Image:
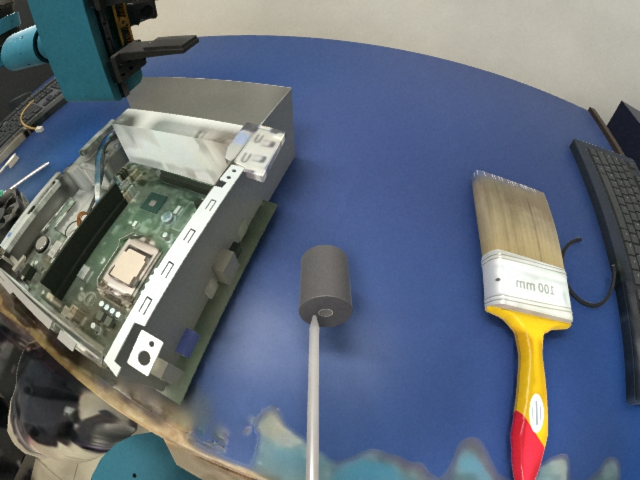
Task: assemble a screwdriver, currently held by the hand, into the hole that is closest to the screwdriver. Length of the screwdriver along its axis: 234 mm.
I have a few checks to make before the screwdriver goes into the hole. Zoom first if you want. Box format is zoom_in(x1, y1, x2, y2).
zoom_in(250, 290, 350, 390)
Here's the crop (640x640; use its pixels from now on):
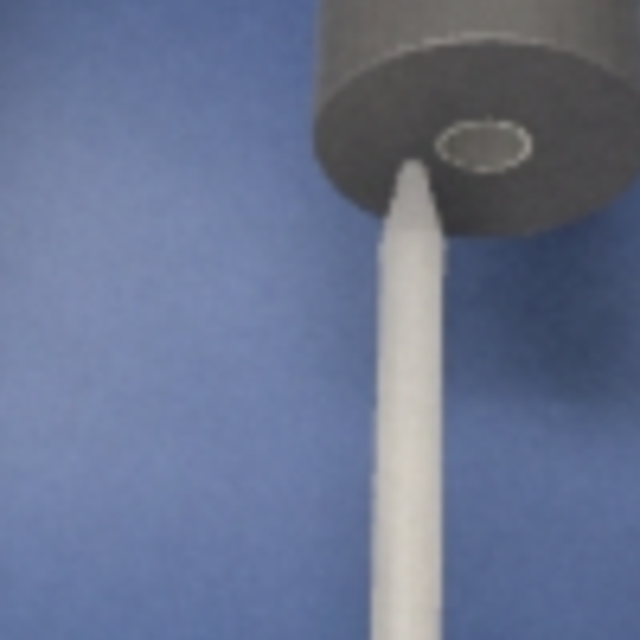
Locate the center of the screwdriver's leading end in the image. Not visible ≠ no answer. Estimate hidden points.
(413, 165)
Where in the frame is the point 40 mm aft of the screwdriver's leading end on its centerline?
(403, 494)
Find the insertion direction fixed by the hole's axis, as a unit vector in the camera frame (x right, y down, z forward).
[-0.01, -0.66, 0.75]
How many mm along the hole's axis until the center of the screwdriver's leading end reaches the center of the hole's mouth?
2.9 mm
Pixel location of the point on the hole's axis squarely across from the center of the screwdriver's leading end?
(484, 168)
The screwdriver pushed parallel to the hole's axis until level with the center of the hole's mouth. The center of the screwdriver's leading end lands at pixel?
(413, 143)
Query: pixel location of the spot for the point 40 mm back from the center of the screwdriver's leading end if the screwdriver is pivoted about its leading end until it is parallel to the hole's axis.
(411, 514)
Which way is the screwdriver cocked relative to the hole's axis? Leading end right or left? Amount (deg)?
right, 1 degree
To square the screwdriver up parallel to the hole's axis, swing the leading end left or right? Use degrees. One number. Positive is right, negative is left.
-1
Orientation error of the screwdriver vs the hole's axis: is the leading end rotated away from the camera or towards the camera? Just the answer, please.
away
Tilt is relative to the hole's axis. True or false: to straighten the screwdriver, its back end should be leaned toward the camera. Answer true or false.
false
